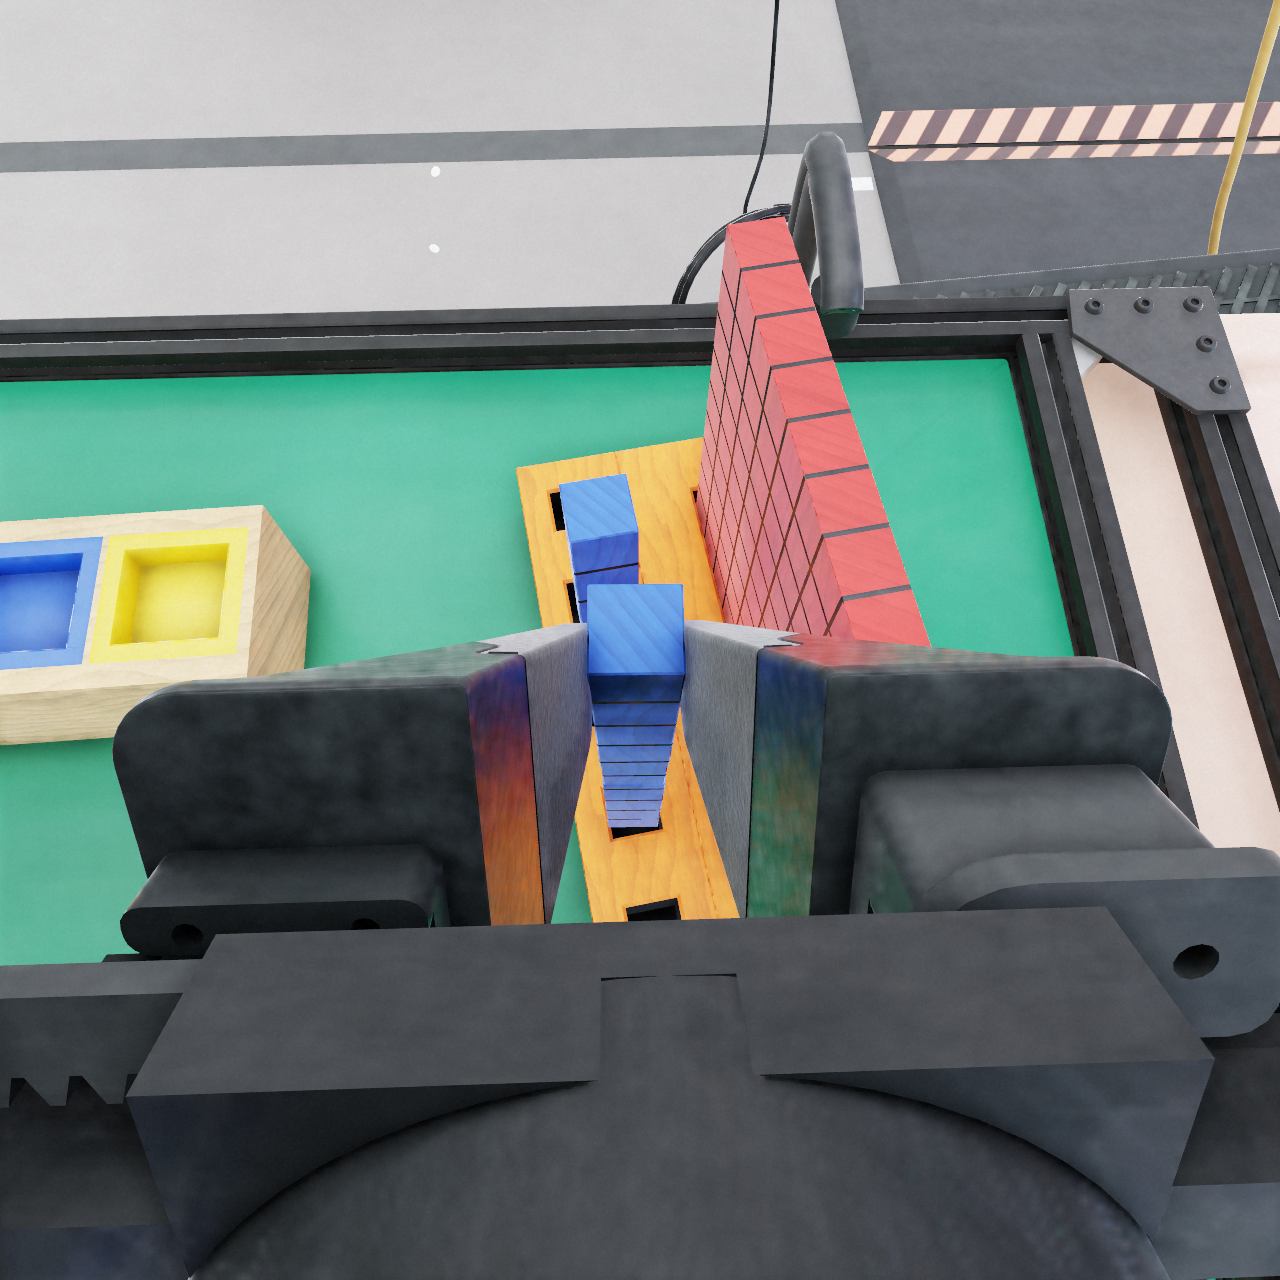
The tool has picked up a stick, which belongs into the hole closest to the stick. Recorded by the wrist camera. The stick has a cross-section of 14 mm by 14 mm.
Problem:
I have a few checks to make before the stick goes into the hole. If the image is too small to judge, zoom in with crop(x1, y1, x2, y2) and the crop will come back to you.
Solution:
crop(550, 740, 710, 900)
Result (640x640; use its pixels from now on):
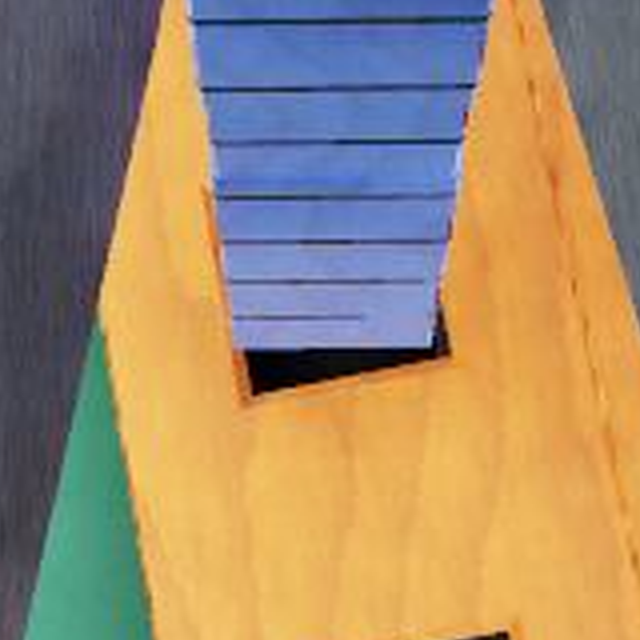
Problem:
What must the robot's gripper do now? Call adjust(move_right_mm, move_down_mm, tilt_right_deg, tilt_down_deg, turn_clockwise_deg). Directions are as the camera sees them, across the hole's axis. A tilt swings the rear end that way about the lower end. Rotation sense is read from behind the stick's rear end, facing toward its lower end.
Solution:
adjust(0.0, -2.1, -1, -2, -10)
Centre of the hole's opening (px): (333,273)
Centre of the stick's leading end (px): (331,250)
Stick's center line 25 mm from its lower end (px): (332,181)
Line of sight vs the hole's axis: 12.1°
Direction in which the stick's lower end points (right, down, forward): [-0.01, 0.35, 0.94]
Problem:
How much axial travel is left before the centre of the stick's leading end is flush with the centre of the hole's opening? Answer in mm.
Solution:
Hard to tell from nearly end-on: roughly 14 to 43 mm. A side view would settle it.
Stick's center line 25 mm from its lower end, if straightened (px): (329,166)
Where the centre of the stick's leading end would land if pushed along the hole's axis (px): (333,300)
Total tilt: 2.4°
